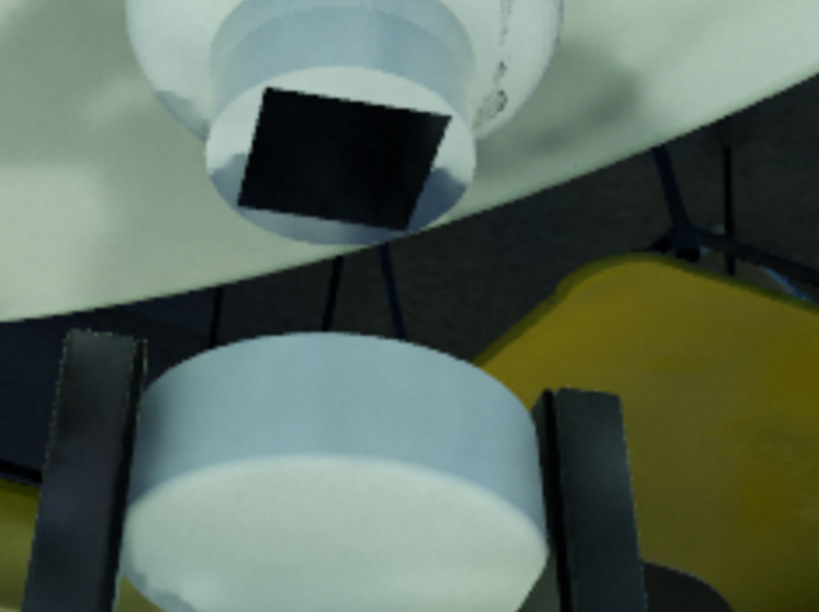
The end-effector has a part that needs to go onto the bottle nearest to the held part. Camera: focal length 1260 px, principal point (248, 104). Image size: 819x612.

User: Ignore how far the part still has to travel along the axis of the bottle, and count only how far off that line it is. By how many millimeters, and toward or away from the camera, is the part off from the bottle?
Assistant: 2.1 mm away from the camera.
